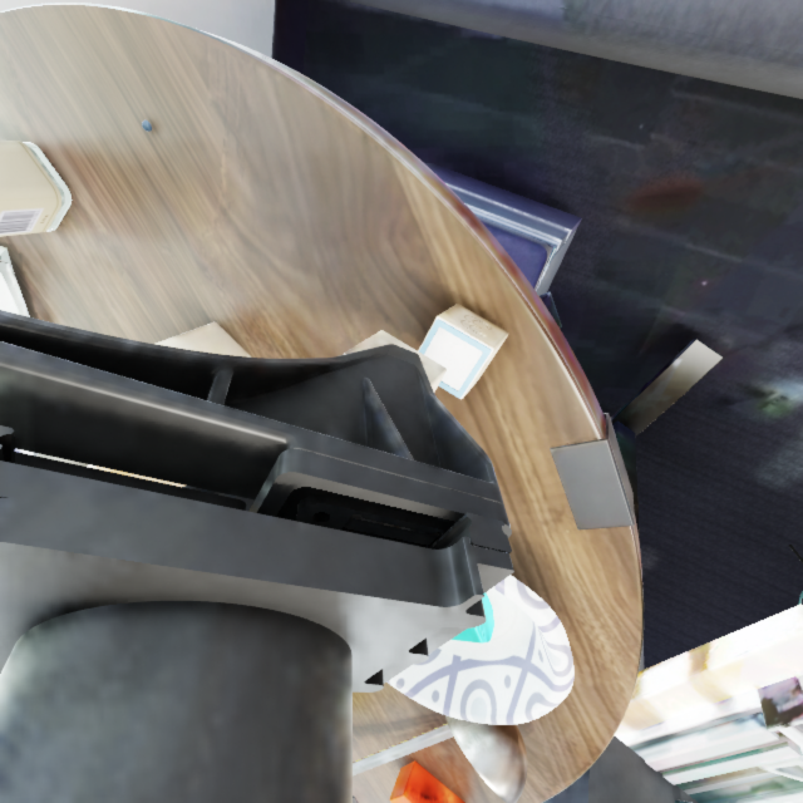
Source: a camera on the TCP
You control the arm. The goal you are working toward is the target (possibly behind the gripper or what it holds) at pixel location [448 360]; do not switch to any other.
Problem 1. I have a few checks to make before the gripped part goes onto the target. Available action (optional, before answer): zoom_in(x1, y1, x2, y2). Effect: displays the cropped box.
zoom_in(260, 210, 510, 460)
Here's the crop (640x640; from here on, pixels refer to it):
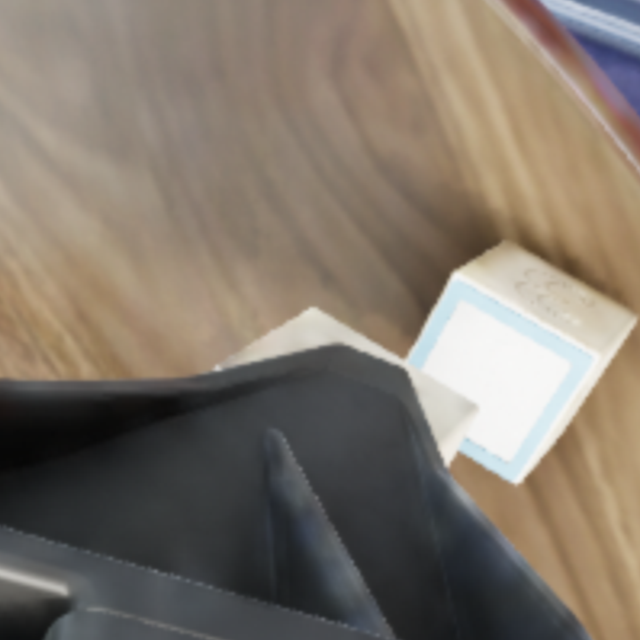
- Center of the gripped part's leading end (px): (360, 428)
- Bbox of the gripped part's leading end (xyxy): [250, 302, 483, 545]
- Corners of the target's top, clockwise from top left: (452, 273), (595, 359), (514, 488), (383, 405)
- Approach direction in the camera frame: [0.39, -0.41, 0.82]
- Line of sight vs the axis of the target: 27 degrees
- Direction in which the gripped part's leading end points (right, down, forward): [0.39, -0.44, 0.81]
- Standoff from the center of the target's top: 26.9 mm
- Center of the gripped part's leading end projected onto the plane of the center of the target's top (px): (420, 371)
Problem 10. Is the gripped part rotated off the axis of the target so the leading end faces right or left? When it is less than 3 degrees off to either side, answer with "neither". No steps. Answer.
neither
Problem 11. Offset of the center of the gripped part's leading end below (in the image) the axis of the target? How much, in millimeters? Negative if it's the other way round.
-0.5
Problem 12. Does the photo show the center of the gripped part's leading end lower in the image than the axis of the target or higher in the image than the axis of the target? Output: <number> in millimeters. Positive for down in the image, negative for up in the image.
-0.5
